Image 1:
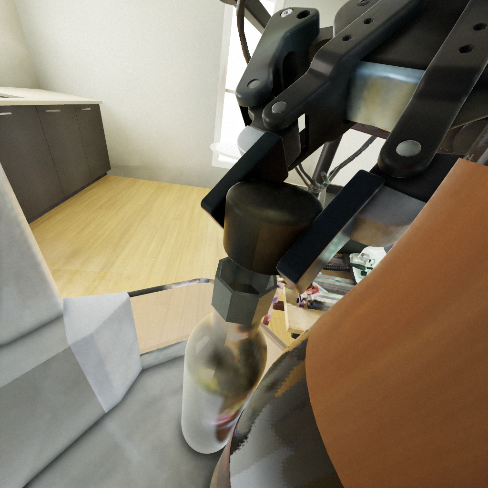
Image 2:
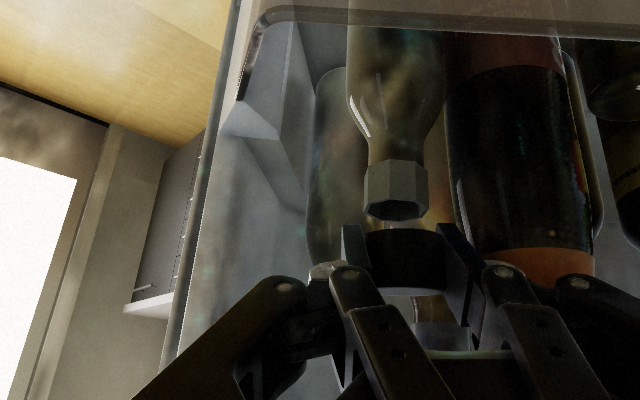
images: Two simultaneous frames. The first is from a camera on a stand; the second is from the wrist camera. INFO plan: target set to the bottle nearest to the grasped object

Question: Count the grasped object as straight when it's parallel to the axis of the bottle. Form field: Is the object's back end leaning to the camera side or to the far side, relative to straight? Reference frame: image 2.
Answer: The back end leans 6° to the far side.
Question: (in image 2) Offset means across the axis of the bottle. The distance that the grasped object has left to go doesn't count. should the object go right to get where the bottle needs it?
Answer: no
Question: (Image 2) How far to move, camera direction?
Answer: 4.5 mm away from the camera.
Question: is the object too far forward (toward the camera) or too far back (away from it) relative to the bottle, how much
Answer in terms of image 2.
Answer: too far forward, 4.5 mm
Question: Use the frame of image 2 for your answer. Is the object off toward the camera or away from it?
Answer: toward
